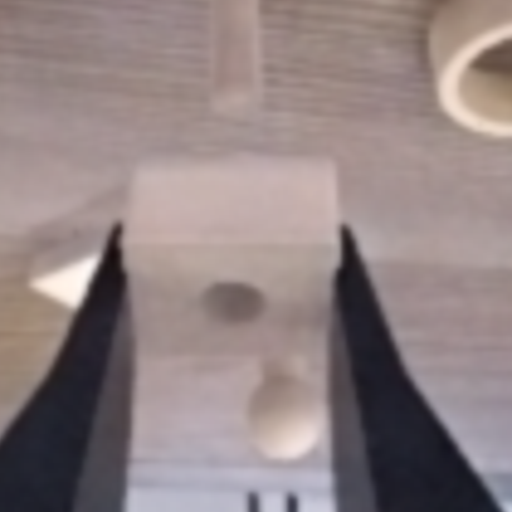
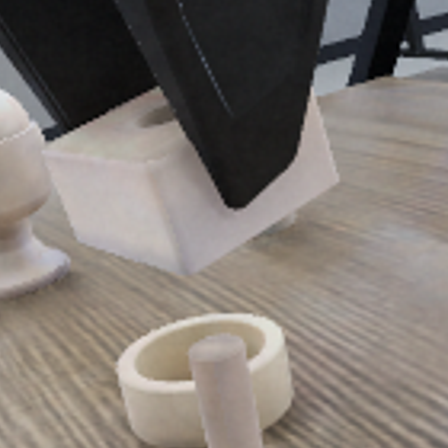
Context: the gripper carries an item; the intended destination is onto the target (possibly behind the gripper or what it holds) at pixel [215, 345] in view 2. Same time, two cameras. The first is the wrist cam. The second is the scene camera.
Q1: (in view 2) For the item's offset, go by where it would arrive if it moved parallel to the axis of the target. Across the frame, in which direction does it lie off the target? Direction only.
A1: right
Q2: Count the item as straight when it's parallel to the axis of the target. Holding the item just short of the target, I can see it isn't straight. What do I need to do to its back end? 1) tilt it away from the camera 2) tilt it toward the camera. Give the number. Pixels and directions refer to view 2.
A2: 1
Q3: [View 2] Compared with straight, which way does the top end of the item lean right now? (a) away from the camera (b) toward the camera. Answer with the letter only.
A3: b
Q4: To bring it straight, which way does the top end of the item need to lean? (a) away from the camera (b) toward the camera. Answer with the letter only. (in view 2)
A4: a
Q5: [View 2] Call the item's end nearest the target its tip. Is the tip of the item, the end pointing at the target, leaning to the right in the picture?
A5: Yes
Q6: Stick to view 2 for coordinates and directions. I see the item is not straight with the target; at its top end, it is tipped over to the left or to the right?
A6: It is tipped to the left.
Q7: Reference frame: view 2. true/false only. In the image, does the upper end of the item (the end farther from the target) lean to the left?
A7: true
